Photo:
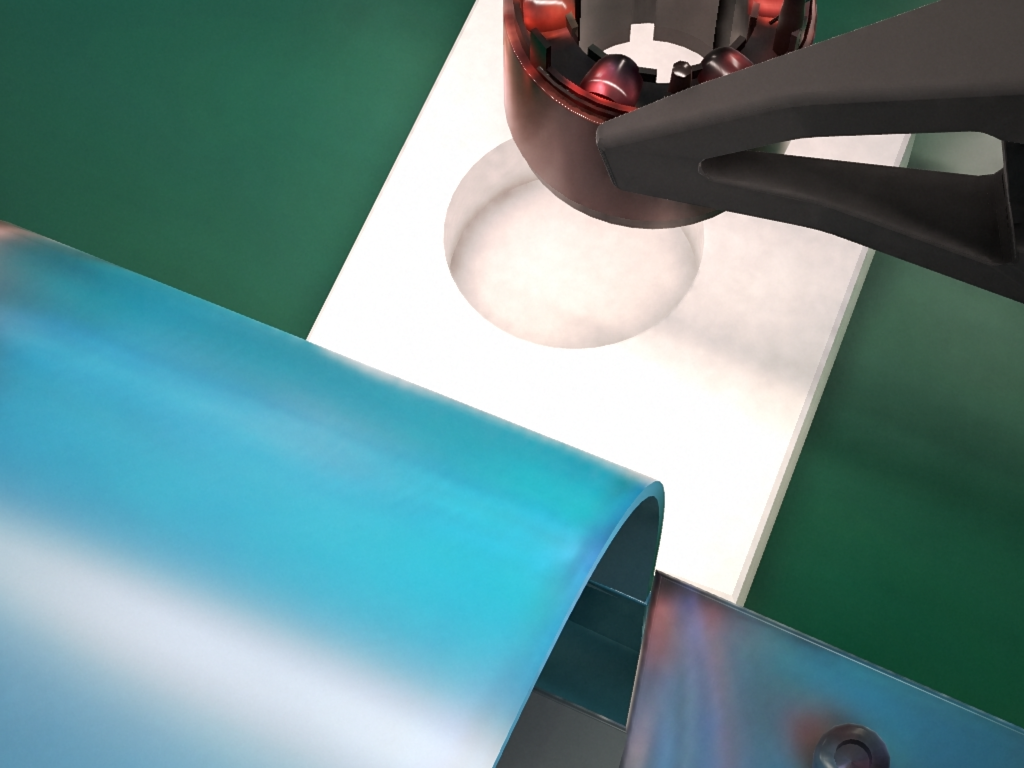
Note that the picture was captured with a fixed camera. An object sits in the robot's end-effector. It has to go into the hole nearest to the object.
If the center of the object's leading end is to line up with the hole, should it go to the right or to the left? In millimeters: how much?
12.8 mm left

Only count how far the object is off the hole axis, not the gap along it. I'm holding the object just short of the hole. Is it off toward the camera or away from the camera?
It's off toward the camera.

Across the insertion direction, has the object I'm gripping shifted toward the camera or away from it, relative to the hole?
It has shifted toward the camera.

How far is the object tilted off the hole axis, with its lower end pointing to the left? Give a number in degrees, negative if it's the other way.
1

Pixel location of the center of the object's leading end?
(649, 112)

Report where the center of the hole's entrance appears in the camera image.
(573, 233)

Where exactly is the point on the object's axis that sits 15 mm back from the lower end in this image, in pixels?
(654, 60)

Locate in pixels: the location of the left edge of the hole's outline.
(443, 229)

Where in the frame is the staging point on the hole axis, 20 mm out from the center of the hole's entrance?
(574, 177)

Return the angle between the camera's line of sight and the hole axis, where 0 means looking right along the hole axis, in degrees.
31

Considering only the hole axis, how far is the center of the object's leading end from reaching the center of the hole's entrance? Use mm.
50.9 mm

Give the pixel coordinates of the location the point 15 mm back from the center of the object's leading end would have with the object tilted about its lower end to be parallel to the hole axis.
(652, 60)

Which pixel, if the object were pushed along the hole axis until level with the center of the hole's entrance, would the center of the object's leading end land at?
(639, 263)

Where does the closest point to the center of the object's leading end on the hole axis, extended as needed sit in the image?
(574, 80)

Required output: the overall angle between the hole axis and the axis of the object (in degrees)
1
